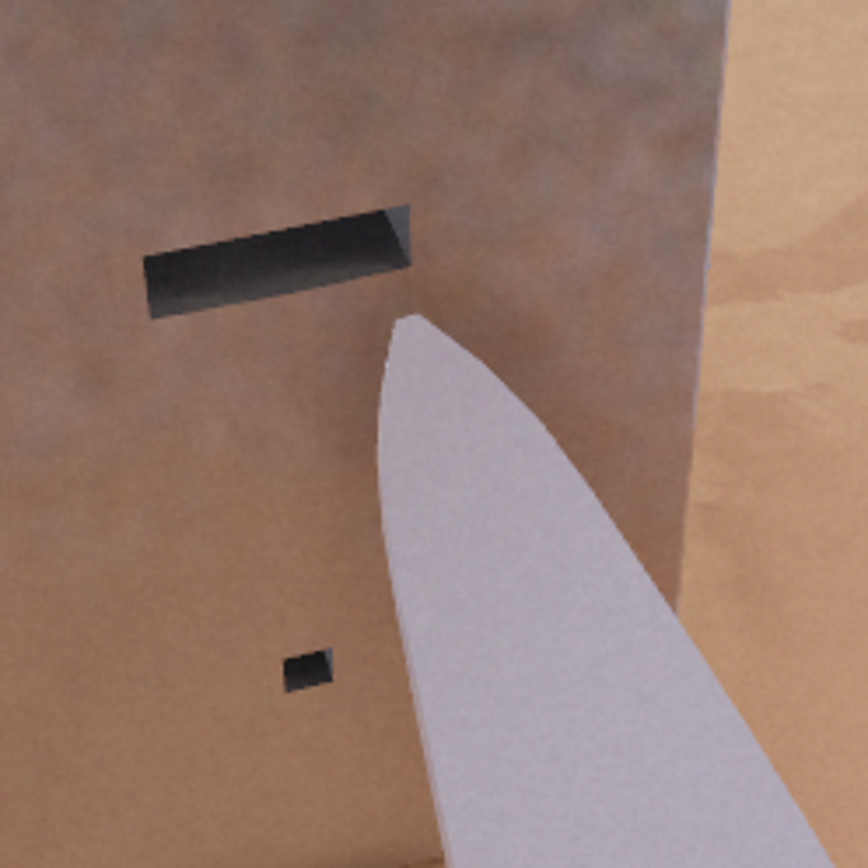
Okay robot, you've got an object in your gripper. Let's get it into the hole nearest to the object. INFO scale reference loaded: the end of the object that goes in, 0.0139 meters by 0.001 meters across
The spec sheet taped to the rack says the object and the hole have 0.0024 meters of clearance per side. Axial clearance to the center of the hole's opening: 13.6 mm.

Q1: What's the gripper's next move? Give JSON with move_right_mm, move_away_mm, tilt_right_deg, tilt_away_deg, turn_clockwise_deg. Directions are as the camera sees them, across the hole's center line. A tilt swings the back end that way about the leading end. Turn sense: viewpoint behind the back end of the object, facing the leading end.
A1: {"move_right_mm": -6.1, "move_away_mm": 3.6, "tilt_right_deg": 1, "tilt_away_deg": -3, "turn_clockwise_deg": -11}
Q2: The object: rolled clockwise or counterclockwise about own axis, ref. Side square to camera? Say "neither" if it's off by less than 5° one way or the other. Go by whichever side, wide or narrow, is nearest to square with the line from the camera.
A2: clockwise
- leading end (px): [407, 319]
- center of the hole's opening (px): [280, 263]
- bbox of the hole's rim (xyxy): [142, 203, 411, 322]
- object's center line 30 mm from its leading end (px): [591, 753]
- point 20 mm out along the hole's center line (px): [361, 472]
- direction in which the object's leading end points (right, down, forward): [-0.24, -0.54, 0.81]
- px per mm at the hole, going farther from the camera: 11.2
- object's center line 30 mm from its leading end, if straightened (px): [597, 729]
